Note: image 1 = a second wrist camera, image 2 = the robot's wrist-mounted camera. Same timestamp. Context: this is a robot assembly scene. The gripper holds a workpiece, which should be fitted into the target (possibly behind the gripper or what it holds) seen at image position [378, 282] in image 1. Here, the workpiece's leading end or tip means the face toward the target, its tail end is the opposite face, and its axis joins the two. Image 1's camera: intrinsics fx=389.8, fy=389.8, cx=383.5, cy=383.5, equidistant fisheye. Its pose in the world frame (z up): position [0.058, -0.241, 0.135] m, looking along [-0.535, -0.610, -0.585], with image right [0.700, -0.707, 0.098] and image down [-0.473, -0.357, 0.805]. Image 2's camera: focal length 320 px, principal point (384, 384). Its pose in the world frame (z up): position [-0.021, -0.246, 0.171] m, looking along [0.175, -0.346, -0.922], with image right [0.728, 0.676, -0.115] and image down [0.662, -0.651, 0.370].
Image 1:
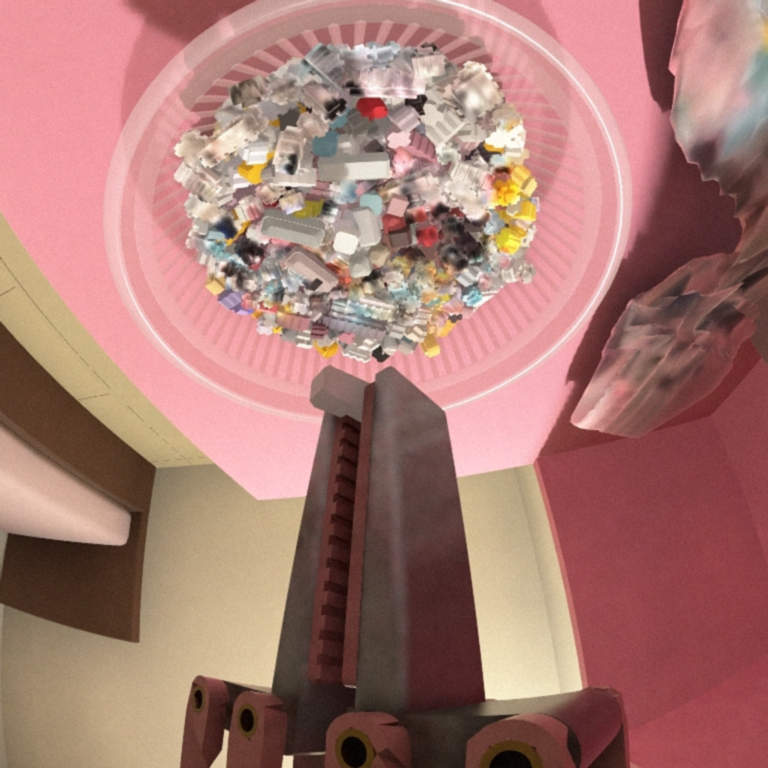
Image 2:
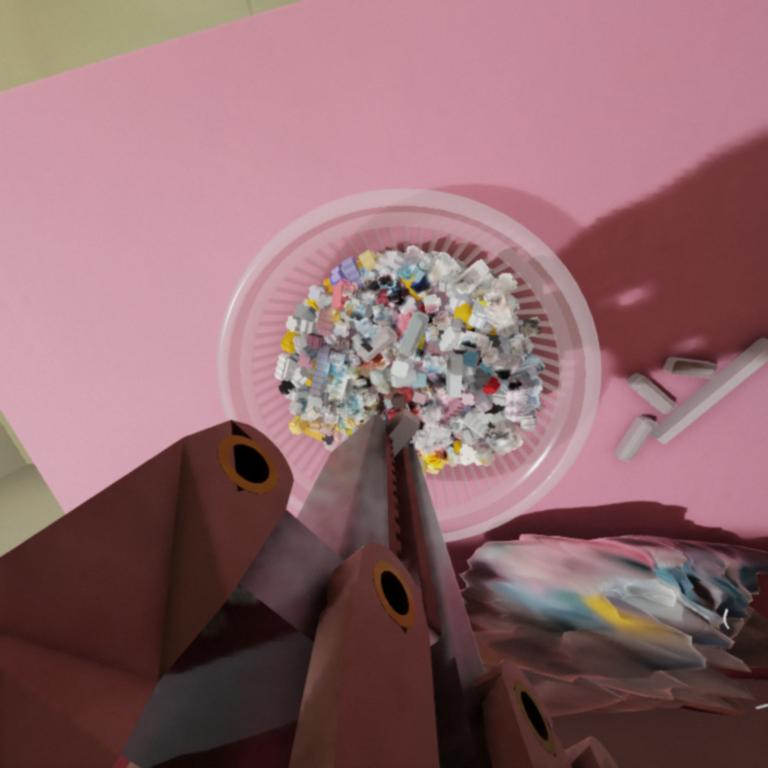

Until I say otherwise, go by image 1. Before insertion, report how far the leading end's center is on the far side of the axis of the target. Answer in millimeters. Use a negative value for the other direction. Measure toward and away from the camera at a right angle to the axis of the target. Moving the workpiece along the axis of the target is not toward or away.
-2.0
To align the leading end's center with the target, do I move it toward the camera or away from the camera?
away
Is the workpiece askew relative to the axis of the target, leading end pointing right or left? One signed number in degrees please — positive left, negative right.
-4
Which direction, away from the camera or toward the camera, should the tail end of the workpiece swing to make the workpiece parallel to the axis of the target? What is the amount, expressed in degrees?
away, 3 degrees
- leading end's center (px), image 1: (357, 388)
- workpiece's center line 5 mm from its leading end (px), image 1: (357, 407)
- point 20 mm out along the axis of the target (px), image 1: (385, 333)
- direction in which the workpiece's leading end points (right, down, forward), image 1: [-0.03, -0.78, 0.63]
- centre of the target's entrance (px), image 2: (395, 405)
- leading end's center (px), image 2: (390, 434)
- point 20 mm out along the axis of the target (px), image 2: (391, 428)
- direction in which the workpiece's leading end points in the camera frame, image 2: [0.07, -0.31, 0.95]
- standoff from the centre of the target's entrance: 37.4 mm
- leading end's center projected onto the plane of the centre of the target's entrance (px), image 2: (399, 388)
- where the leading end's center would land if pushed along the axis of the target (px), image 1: (350, 280)
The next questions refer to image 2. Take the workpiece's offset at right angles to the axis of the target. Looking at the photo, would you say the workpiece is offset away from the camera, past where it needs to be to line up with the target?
No
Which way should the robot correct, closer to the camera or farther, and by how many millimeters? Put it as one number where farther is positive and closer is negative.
+8.1 mm
